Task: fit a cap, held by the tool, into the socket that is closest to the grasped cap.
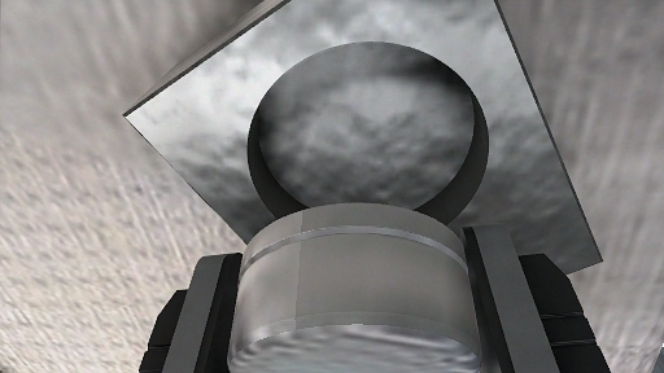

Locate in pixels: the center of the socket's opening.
[366, 163]
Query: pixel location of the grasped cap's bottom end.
[353, 271]
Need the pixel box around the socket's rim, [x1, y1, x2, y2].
[247, 42, 488, 252]
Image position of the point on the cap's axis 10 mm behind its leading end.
[355, 322]
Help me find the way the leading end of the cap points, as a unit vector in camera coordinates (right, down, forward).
[0.00, -0.75, 0.66]
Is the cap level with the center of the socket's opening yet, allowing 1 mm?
No
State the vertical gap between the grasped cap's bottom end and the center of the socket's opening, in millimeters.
13.1
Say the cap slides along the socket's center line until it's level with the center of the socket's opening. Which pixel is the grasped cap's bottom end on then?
[352, 226]
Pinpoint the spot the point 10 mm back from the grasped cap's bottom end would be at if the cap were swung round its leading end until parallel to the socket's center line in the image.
[354, 313]
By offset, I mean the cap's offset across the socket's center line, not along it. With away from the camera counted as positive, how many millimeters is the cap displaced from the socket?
15.4 mm
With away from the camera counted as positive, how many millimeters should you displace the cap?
-15.4 mm
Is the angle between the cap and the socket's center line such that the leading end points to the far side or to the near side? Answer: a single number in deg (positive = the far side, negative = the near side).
-16
